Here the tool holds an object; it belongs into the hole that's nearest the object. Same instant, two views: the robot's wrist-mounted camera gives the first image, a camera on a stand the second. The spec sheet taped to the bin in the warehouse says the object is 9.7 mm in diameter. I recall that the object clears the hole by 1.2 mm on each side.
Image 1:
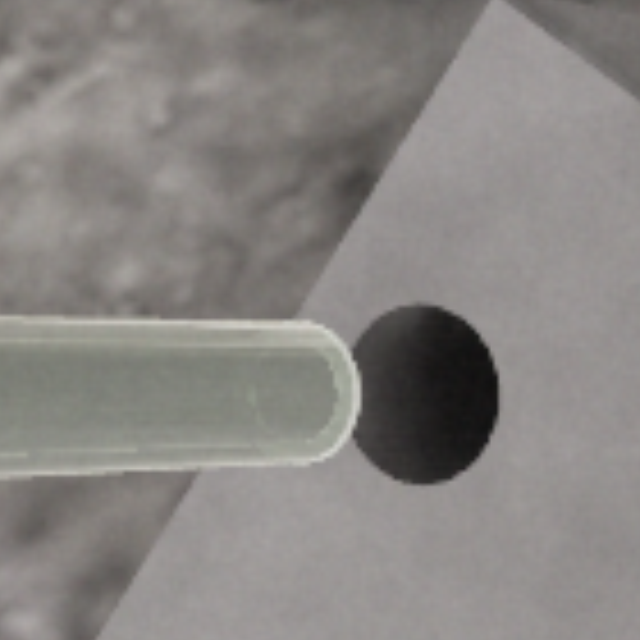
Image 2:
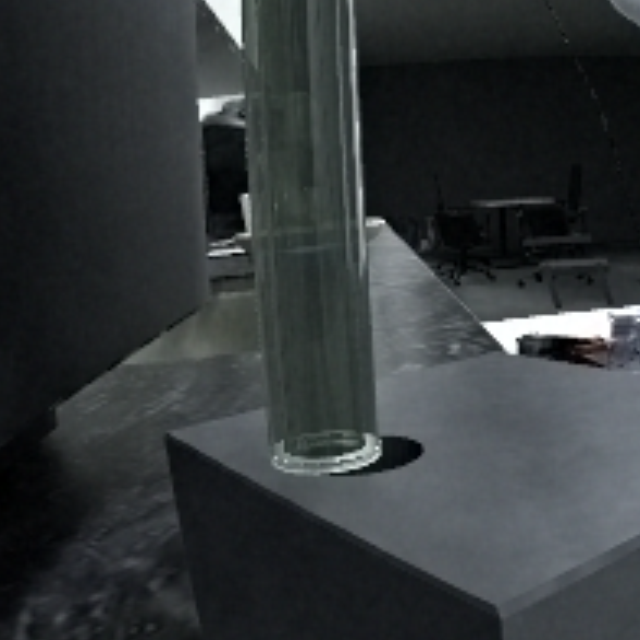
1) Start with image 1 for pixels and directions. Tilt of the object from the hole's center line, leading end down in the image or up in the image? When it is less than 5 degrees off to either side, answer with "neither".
neither
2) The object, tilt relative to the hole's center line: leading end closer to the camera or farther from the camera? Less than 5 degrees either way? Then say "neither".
neither
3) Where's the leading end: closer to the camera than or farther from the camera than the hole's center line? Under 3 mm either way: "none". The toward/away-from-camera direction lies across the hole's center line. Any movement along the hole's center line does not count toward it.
farther
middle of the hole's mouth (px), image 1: [419, 394]
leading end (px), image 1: [298, 391]
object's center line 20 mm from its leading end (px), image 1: [135, 394]
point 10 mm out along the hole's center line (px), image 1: [341, 391]
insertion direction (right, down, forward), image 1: [0.65, 0.12, 0.75]
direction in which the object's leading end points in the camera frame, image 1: [0.64, 0.10, 0.76]
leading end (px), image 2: [325, 455]
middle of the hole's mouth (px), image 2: [361, 454]
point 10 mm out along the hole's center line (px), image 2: [350, 353]
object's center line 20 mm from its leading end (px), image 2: [308, 225]
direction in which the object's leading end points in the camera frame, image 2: [0.05, 0.98, 0.20]
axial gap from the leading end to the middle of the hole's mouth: 2.6 mm
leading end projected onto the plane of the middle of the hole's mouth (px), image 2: [329, 483]
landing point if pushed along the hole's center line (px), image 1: [318, 392]
